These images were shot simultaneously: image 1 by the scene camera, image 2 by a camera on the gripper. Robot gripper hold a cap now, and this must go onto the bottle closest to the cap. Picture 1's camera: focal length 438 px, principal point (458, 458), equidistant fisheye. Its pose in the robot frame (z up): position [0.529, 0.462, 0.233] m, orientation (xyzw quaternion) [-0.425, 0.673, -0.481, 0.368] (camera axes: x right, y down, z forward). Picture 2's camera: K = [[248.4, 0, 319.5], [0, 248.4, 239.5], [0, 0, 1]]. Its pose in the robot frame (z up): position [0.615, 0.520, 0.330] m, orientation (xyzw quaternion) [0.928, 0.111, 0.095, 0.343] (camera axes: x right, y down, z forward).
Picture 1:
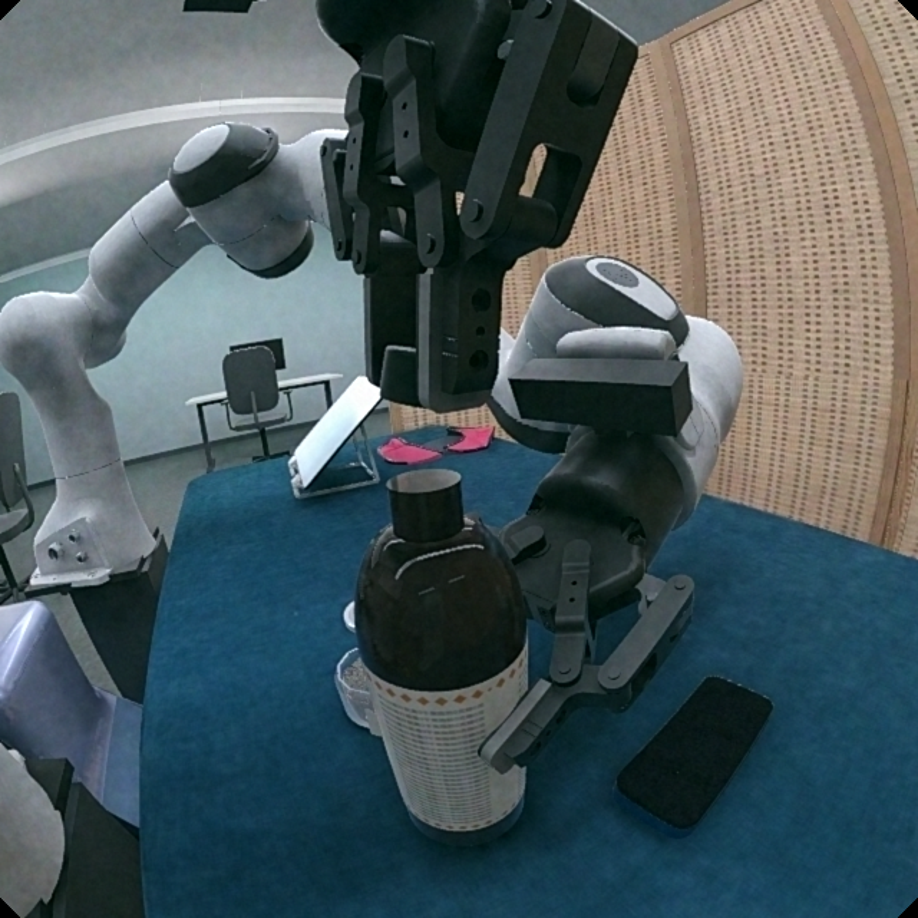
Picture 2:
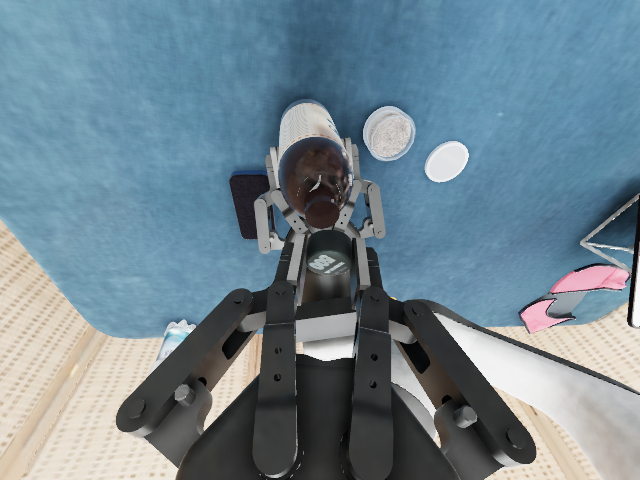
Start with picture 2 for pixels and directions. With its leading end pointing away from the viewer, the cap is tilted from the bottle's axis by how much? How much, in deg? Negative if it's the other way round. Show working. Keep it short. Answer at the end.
If it were straight, the cap would be seen about 43° from end-on
It's seen about 54° from end-on
Its tail end leans 54 - 43 = 11° away from the viewer, so its leading end points toward the viewer
Answer: -11
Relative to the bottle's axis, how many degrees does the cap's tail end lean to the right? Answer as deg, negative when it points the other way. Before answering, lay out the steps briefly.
Leading end at (329, 243)
10 mm back along its center line: (329, 256)
If it were straight, that would be at (331, 254)
The difference has a component of 3.1 px to the left
At about 1.65 px/mm, that's 3.1 / 1.65 = 1.9 mm
Its tail end leans asin(1.9 / 10) = 11° that way, so its leading end points to the right
Answer: -11
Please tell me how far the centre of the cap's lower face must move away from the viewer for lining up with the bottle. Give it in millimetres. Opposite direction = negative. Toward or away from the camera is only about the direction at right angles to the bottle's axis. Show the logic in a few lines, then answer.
Picture 2: leading end at (329, 243), bottle at (322, 215)
Picture 1: leading end at (422, 401), bottle at (423, 479)
Let g be the gap along the axis, d the offset away from picture 2's camera, and s the offset to the right in picture 2
s ≈ 1.2 mm
In picture 2 it looks 18.0 mm out along the axis: 0.59 g + 0.81 d = 18.0
In picture 1 it looks 24.7 mm out along the axis: 0.95 g + 0.2 d + 0.23 s = 24.7
Solving: g = 24.8 mm, d = 4.1 mm
Answer: -4.1
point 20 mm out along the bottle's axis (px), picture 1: (416, 418)
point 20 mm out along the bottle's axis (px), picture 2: (325, 234)
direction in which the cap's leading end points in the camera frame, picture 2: [0.06, -0.80, 0.60]
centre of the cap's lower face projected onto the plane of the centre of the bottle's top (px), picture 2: (325, 220)
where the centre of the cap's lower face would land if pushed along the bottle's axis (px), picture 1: (430, 475)
